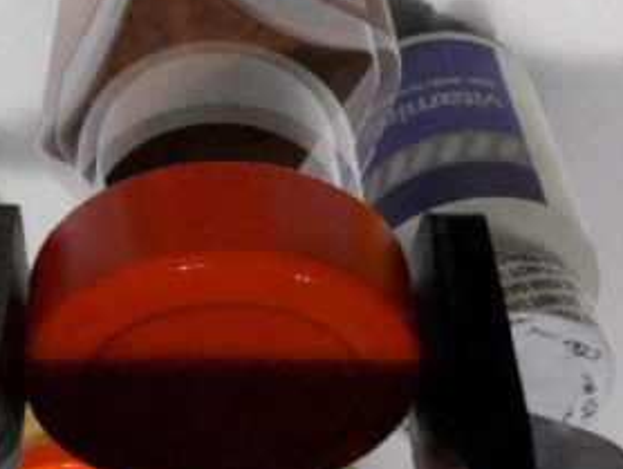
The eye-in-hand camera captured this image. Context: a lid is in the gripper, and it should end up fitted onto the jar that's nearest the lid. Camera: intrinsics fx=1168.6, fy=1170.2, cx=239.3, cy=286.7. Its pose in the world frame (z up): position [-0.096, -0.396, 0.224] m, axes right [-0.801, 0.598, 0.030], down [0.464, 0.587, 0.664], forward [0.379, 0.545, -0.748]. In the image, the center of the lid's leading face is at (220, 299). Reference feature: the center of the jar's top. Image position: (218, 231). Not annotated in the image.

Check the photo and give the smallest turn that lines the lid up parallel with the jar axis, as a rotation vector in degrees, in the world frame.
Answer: [6, -4, 0]

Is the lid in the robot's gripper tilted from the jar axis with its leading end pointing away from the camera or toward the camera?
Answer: toward

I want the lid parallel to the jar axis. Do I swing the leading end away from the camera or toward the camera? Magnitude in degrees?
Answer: away, 7 degrees

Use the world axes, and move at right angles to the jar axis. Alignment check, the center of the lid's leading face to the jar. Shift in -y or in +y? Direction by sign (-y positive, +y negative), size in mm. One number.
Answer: -2.4

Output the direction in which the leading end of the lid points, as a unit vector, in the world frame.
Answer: [-0.08, -0.10, -0.99]

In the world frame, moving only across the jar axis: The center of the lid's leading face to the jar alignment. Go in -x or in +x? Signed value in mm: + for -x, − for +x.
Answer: -1.8

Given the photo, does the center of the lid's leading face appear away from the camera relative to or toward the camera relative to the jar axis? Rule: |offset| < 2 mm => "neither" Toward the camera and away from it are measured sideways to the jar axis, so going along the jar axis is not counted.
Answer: toward

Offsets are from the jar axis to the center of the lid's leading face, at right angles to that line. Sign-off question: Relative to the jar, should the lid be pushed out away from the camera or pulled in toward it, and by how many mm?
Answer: Out away from the camera, 3.0 mm
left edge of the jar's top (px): (69, 235)
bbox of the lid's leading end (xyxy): [29, 160, 410, 408]
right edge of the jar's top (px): (367, 227)
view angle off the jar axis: 39 degrees
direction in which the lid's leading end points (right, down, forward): [-0.03, -0.75, 0.66]
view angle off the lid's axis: 50 degrees
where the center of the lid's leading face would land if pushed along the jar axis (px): (218, 213)
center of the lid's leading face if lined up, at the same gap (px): (220, 318)
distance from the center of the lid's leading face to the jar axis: 3.0 mm
